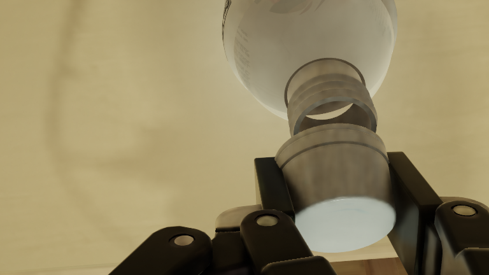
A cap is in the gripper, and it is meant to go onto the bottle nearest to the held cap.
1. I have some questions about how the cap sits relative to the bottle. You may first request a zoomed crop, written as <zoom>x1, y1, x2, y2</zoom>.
<zoom>230, 35, 470, 275</zoom>
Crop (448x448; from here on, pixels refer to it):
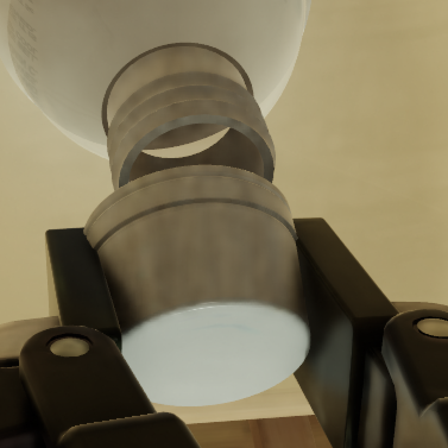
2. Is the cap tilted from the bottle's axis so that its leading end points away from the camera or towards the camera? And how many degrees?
Towards, 13 degrees
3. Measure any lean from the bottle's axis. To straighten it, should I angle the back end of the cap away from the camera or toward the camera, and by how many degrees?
Toward the camera, 13 degrees
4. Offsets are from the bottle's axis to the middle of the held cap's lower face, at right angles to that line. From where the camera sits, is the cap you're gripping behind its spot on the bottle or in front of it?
Behind
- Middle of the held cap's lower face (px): (185, 231)
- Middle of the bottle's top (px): (196, 179)
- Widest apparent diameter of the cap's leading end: 210 px
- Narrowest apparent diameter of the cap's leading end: 123 px
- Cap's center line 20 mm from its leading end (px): (205, 340)
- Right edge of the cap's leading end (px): (290, 210)
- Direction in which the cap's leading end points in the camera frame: [-0.05, -0.77, 0.63]
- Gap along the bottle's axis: 0.77 cm
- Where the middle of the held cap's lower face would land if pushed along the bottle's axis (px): (178, 201)
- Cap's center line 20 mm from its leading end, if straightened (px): (206, 320)
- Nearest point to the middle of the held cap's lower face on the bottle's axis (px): (204, 209)
